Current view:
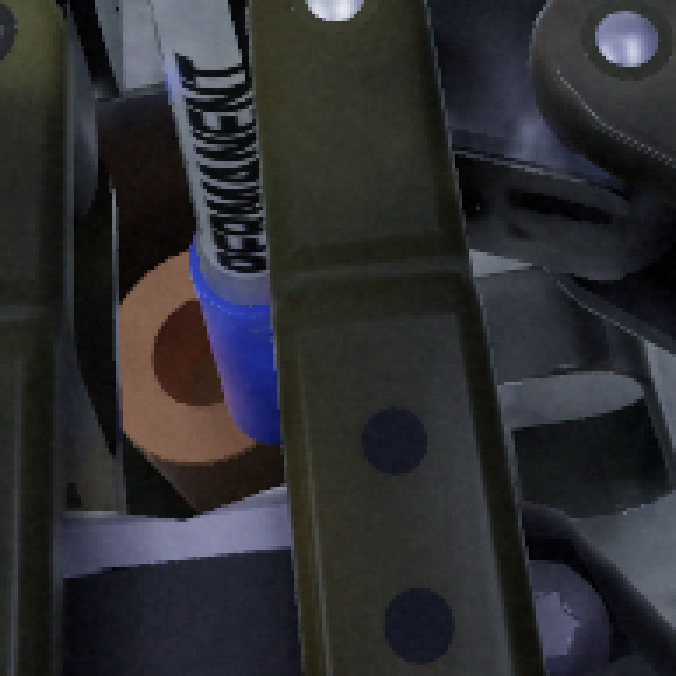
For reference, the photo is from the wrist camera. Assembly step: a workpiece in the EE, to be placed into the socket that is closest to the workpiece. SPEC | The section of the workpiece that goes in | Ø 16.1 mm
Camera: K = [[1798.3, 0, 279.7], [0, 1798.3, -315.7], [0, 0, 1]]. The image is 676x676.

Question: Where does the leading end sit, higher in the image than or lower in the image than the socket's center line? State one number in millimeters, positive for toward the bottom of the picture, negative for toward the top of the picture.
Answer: 9

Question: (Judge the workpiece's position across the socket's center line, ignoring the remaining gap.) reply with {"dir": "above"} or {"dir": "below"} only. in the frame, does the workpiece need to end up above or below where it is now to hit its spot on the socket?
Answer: {"dir": "above"}

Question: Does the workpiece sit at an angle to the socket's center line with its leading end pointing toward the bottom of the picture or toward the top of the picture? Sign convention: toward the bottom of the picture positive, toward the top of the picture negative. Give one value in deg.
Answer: 2

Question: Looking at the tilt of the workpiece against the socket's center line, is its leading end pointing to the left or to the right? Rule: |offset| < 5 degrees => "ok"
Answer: left

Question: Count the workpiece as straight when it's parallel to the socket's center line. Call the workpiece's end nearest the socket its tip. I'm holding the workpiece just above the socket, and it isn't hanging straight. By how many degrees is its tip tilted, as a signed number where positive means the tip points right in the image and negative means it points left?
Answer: -11°
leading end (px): (277, 394)
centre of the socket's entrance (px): (205, 350)
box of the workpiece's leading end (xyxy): [226, 343, 328, 446]
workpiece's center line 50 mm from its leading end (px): (251, 244)
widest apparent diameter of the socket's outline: 116 px
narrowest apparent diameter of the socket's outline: 101 px
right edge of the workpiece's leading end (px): (329, 393)
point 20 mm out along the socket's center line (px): (167, 300)
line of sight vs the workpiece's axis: 22 degrees
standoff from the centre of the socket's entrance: 3 mm
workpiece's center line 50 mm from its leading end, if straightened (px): (181, 259)
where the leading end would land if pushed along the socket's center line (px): (282, 401)
